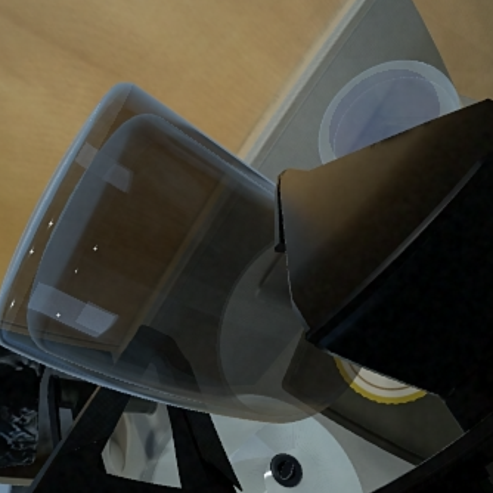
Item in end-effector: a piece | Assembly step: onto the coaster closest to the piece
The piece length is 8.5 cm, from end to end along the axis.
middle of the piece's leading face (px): (283, 319)
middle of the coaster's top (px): (392, 334)
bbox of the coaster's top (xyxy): [332, 266, 461, 403]
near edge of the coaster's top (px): (461, 339)
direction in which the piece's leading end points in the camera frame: [0.66, 0.48, 0.57]
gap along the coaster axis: 92.8 mm
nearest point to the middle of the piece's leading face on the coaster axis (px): (292, 322)
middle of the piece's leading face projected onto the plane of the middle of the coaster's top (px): (385, 333)
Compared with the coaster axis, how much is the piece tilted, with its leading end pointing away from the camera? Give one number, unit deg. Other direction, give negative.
-4
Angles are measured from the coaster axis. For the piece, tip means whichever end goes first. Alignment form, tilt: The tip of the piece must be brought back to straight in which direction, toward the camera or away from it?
The tip must be brought back 4° away from the camera.
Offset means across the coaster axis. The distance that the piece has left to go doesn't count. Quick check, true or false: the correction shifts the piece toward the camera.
True
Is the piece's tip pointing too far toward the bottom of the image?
Yes
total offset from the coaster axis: 4.1 mm
